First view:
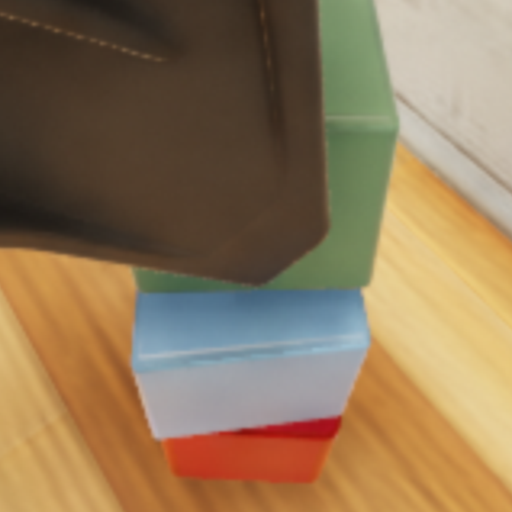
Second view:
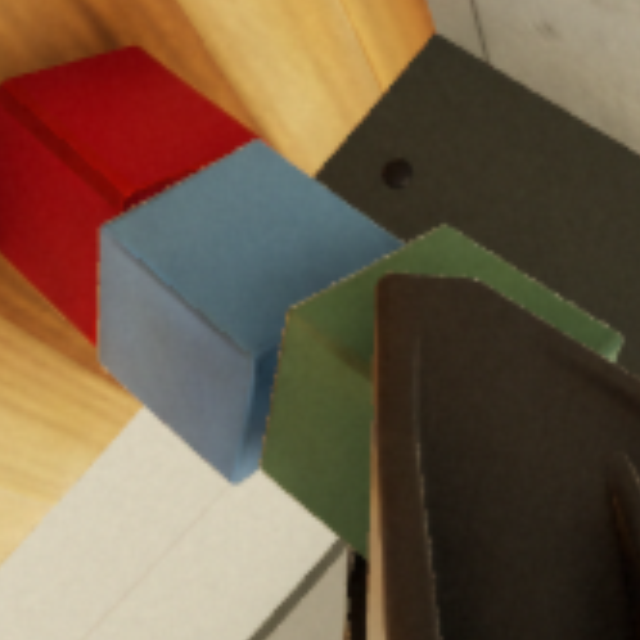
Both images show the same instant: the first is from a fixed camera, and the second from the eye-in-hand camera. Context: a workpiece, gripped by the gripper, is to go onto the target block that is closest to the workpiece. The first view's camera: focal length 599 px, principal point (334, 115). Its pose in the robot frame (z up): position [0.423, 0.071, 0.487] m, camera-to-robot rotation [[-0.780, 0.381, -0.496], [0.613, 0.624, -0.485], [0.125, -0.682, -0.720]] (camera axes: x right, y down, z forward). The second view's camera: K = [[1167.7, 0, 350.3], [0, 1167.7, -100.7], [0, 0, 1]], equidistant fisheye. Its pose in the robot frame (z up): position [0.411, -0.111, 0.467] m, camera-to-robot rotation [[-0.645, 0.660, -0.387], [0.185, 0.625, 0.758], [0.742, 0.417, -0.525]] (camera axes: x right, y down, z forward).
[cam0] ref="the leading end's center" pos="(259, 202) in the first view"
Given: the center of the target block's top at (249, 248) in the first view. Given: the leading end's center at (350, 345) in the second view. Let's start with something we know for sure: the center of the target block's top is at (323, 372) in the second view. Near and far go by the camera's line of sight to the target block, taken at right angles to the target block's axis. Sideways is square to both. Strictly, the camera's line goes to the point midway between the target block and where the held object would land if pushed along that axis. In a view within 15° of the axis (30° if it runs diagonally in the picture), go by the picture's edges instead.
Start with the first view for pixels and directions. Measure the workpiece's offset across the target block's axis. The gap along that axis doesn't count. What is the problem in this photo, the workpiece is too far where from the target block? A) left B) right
B

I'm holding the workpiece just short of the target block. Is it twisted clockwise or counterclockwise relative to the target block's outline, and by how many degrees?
Clockwise, 5 degrees.

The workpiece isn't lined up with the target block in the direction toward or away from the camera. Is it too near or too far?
Too far

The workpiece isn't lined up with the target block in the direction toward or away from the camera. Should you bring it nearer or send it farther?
Nearer

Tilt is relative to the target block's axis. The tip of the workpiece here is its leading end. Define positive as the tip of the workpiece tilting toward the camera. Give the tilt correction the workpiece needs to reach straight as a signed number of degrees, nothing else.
-4

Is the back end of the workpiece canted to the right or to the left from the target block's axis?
Left
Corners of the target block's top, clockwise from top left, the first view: (143, 168), (338, 160), (374, 344), (127, 369)
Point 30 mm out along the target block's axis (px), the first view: (255, 92)
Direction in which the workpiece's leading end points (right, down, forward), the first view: [-0.06, 0.74, 0.67]
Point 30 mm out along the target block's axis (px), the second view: (504, 509)
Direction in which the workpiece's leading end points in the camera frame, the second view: [-0.72, -0.36, 0.60]
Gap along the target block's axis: 0.2 cm
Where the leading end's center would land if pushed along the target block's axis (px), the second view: (339, 337)
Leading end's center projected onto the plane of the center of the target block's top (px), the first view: (258, 210)
